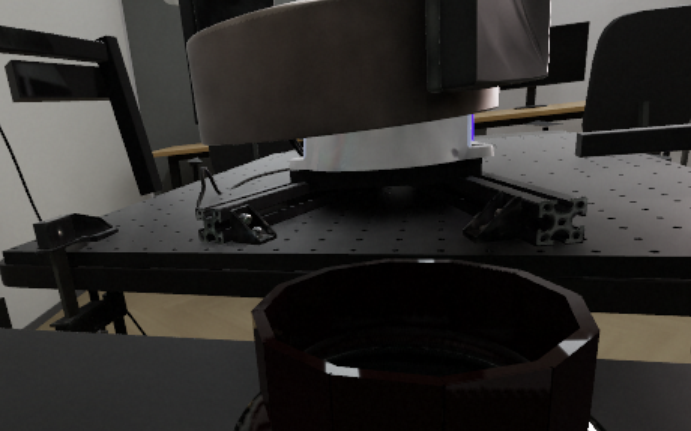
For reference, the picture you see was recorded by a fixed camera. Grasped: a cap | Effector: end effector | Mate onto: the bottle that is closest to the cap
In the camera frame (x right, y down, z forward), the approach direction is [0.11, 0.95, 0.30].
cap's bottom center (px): (340, 125)
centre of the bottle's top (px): (407, 302)
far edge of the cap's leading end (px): (345, 119)
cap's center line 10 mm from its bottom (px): (336, 70)
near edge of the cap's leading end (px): (331, 135)
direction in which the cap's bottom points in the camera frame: [0.13, 0.94, 0.31]
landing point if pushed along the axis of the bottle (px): (347, 255)
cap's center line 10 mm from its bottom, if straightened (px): (337, 70)

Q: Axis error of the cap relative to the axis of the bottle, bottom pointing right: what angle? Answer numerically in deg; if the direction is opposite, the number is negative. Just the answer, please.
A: +1

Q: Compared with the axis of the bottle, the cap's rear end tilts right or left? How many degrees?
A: 1° left

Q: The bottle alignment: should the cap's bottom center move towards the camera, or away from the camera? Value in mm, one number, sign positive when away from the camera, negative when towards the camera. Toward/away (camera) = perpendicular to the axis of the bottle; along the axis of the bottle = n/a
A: -27.5

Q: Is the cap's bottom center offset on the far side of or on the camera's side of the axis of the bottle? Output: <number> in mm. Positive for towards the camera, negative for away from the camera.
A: -27.5
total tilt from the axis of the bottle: 1°
